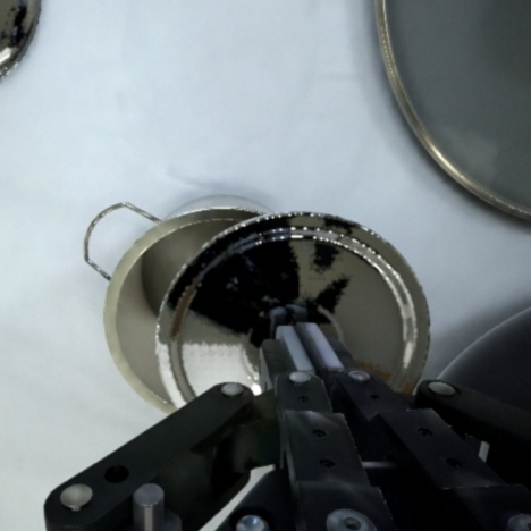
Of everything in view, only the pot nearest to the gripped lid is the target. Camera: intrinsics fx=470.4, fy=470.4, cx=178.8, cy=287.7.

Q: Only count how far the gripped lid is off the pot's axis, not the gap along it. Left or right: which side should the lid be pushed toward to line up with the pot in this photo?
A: left

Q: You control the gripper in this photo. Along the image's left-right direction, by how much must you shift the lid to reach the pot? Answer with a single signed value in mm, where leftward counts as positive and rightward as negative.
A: +25.0 mm

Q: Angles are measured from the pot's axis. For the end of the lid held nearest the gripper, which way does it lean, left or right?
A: right

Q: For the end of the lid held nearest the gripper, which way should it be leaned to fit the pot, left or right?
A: left

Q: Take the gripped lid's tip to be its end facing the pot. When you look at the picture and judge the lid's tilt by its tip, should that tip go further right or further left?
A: The tip should go further right.
